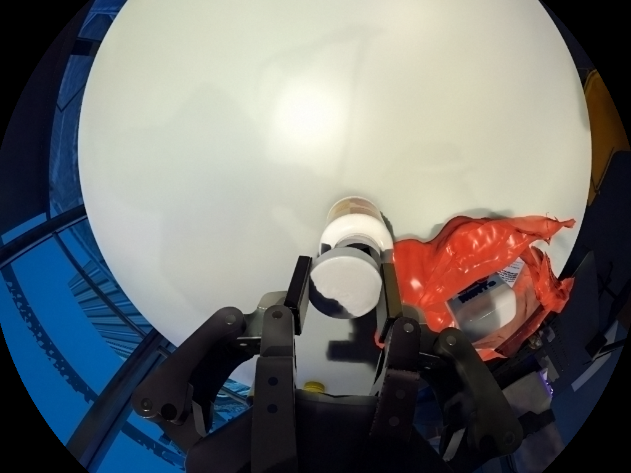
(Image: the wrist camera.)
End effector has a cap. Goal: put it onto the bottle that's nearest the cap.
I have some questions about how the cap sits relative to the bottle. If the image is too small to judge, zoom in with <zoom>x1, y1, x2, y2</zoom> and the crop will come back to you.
<zoom>260, 200, 410, 350</zoom>
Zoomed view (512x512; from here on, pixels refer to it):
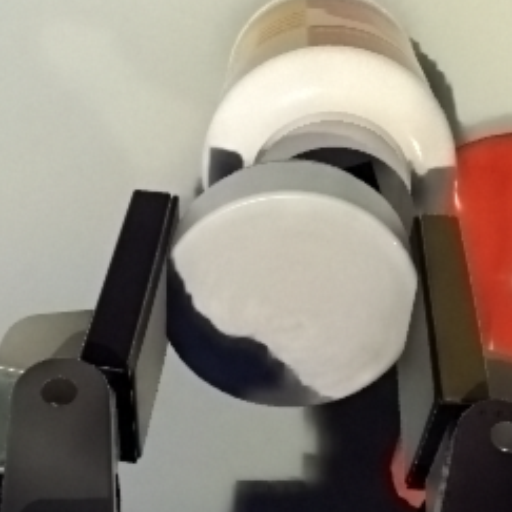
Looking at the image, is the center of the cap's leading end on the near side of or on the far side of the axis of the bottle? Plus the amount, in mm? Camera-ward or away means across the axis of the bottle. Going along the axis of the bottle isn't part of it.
Near side, 3.6 mm
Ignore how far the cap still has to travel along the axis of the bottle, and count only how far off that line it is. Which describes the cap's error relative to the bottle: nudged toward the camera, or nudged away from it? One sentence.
It's nudged toward the camera.
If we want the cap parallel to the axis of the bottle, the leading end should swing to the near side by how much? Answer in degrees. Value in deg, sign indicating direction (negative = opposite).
+1
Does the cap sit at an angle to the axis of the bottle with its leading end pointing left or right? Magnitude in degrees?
Left, 1 degree
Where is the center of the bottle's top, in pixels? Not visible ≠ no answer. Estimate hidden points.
[332, 224]
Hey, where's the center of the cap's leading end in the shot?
[290, 258]
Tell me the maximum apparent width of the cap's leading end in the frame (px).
215 px
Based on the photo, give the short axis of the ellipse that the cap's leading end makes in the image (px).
184 px
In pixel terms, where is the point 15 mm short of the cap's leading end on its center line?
[289, 309]
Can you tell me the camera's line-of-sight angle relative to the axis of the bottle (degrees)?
29 degrees
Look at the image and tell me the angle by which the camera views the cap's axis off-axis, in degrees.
31 degrees
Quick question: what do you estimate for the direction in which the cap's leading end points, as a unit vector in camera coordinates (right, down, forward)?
[0.13, -0.36, 0.92]
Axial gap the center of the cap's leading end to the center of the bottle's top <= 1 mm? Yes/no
No
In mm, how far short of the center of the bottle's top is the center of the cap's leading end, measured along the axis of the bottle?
17.9 mm
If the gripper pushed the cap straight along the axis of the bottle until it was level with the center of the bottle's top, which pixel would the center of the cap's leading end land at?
[292, 208]
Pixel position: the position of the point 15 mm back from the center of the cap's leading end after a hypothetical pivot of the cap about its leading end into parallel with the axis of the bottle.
[287, 309]
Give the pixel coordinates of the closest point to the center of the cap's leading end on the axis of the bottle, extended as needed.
[335, 275]
